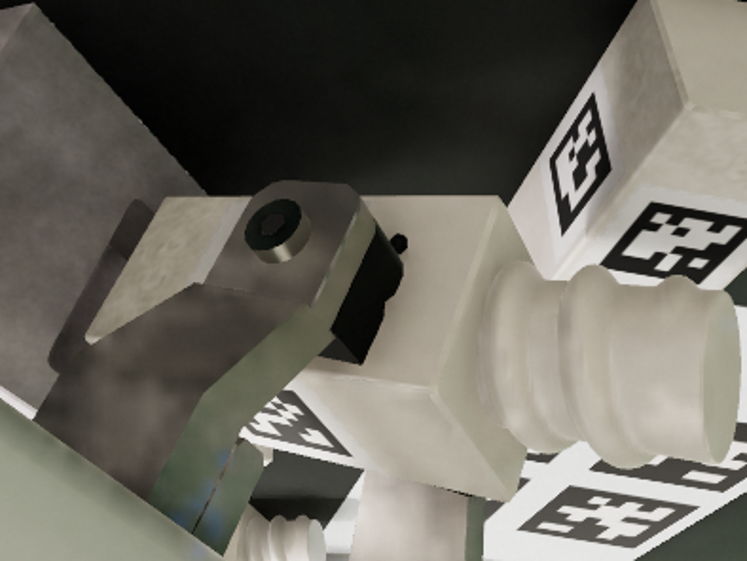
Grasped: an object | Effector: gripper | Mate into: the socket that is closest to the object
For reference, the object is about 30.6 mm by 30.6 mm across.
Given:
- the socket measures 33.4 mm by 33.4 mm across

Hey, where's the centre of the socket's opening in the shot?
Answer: [148, 323]
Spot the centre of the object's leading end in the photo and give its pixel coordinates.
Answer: [172, 312]
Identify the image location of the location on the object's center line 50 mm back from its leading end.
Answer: [423, 341]
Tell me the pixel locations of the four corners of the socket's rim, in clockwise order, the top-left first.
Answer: [135, 194], [233, 292], [162, 448], [43, 362]
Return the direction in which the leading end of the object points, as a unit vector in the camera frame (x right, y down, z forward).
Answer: [-0.76, 0.00, 0.65]
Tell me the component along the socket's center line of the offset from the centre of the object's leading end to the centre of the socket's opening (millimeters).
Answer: 3.4 mm
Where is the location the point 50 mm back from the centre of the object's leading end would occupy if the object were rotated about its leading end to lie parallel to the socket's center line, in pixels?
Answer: [424, 346]
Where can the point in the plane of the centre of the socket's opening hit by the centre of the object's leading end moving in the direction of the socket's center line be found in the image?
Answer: [158, 310]
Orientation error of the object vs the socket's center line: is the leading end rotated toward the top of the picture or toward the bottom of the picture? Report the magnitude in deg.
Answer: down, 1°
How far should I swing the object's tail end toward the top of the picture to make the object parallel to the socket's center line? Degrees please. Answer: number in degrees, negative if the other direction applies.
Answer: -1
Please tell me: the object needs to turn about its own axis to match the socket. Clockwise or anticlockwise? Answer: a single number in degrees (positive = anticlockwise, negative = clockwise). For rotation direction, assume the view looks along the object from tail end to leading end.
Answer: +4
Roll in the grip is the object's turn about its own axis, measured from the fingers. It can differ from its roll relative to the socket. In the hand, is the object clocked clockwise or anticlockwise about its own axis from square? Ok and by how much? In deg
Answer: clockwise, 2°
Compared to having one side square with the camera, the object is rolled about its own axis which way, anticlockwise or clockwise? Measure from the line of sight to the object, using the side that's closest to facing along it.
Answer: clockwise
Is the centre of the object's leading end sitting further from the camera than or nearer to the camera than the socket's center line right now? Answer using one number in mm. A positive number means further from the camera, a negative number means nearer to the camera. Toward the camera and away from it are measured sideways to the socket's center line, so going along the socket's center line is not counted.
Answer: +2.0
